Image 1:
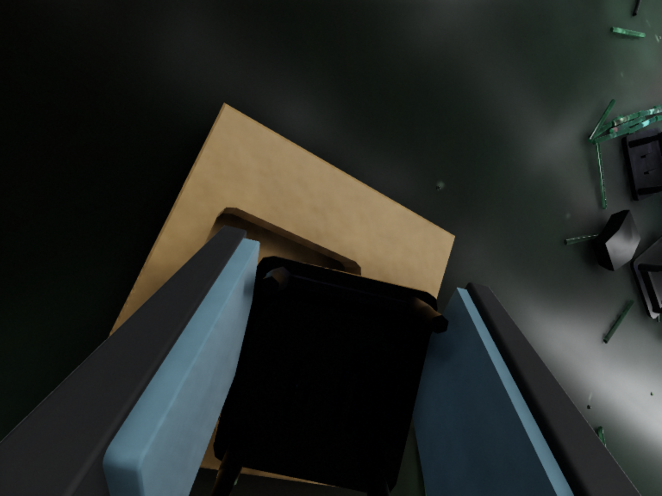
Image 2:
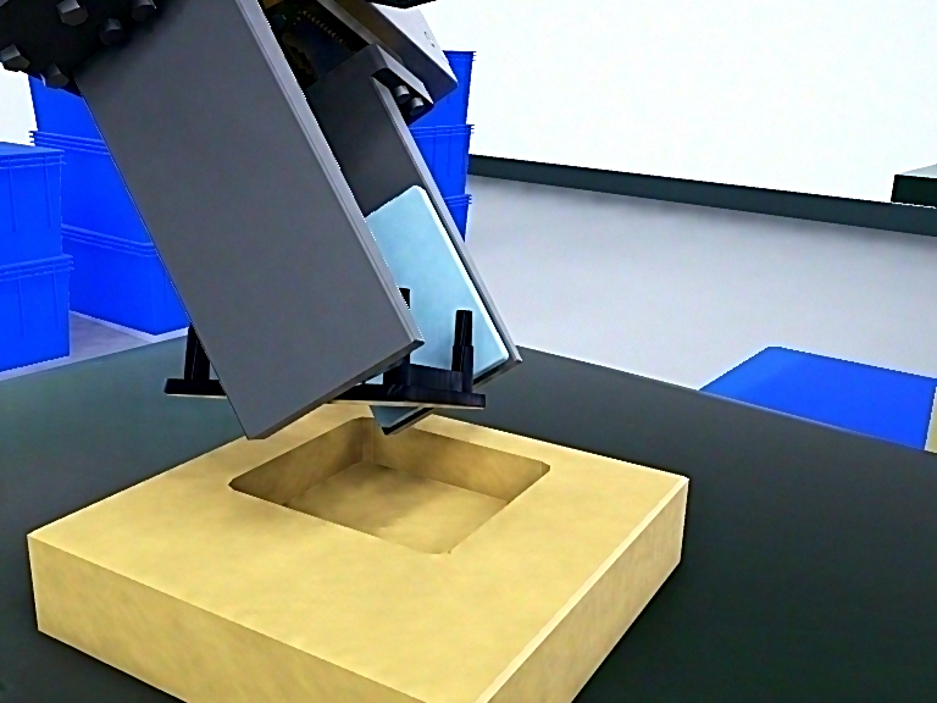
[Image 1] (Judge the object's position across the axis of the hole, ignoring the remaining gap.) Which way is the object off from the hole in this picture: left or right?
right

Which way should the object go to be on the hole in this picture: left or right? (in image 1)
left

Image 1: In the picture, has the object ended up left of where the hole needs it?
No

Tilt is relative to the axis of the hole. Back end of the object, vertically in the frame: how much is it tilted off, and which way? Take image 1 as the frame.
2°, down

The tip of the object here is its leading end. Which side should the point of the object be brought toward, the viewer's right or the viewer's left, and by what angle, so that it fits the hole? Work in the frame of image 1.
The viewer's left, 21°

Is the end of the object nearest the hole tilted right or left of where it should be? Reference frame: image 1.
right

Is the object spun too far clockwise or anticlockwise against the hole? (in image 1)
anticlockwise

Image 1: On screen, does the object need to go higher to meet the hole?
Yes

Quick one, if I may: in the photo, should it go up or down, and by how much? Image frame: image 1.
Up, 8.8 mm

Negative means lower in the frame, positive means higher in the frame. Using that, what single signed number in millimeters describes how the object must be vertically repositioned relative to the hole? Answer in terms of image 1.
+8.8 mm
